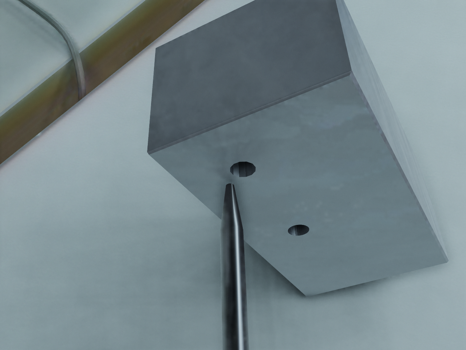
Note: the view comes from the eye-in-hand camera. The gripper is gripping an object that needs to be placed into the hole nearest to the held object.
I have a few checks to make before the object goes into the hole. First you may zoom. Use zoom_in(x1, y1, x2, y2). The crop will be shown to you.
zoom_in(100, 140, 290, 330)
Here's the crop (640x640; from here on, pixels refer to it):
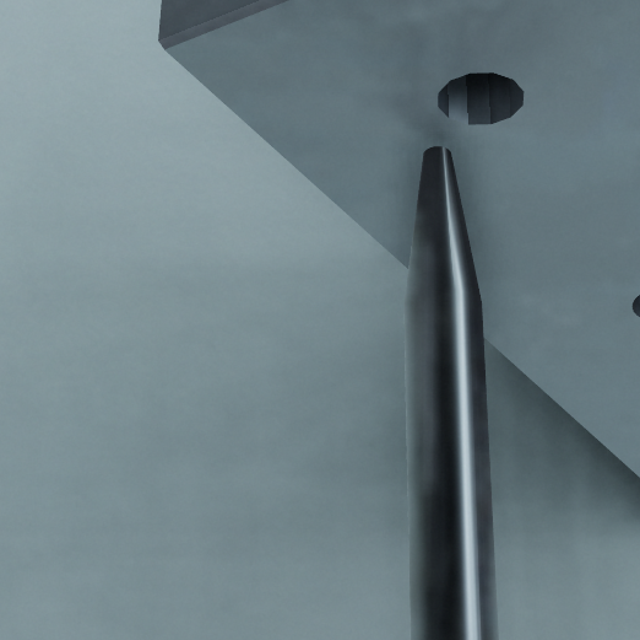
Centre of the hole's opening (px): (480, 99)
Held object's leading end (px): (437, 154)
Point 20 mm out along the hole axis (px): (495, 387)
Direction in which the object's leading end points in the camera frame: [-0.03, -0.80, 0.59]
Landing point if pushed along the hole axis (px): (436, 136)
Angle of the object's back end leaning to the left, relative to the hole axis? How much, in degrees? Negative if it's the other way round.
0
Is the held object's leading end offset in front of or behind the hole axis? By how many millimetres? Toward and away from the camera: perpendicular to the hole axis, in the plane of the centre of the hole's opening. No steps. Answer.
3.8 mm behind
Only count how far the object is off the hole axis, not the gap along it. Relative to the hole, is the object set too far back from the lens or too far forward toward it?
Too far back from the lens, 3.8 mm.
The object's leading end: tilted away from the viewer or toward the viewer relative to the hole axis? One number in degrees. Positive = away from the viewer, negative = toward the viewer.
0
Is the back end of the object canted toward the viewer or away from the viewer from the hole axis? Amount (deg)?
0 degrees
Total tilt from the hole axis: 0 degrees
